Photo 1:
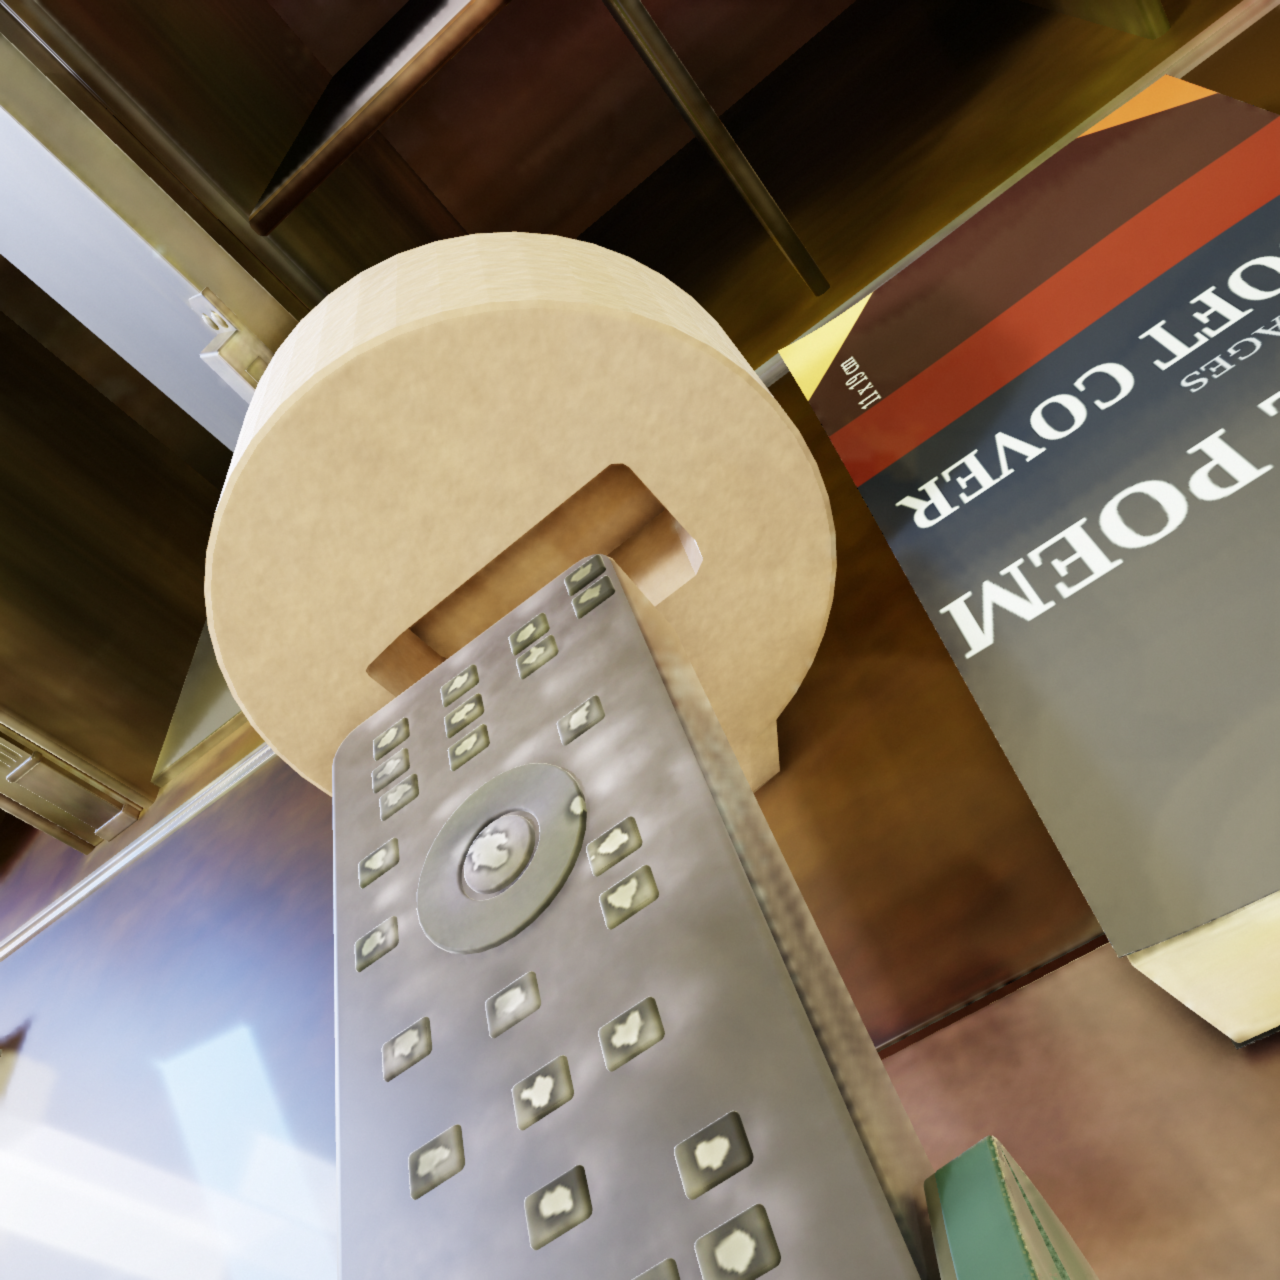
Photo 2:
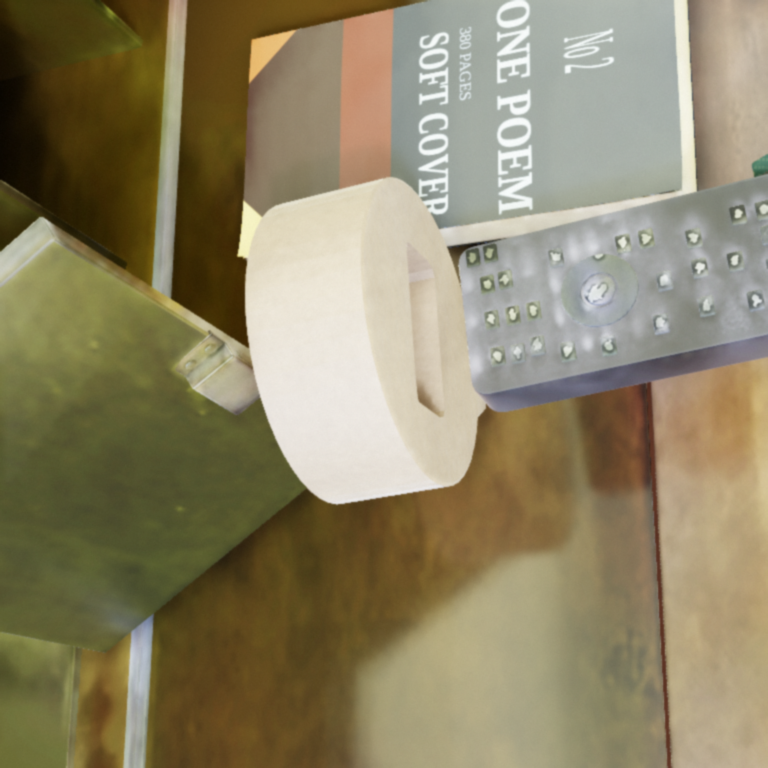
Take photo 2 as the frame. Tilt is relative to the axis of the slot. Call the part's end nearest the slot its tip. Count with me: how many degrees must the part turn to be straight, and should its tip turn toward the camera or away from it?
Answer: 3 degrees, away from the camera.
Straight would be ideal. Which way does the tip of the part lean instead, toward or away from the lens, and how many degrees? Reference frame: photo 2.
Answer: Toward the lens, 3°
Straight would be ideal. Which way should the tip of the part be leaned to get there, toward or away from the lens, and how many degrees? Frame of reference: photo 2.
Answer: Away from the lens, 3°
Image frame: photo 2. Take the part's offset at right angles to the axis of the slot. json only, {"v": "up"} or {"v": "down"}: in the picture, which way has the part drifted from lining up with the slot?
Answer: {"v": "down"}
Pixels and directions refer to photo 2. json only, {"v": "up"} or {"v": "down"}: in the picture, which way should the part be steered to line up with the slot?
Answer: {"v": "up"}
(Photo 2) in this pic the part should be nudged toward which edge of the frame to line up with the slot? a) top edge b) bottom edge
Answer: a
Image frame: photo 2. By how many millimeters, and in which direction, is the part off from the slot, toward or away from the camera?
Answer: 6.1 mm toward the camera
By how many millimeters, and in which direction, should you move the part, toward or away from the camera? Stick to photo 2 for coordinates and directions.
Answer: 6.1 mm away from the camera
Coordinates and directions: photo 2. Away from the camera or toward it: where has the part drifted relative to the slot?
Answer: Toward it
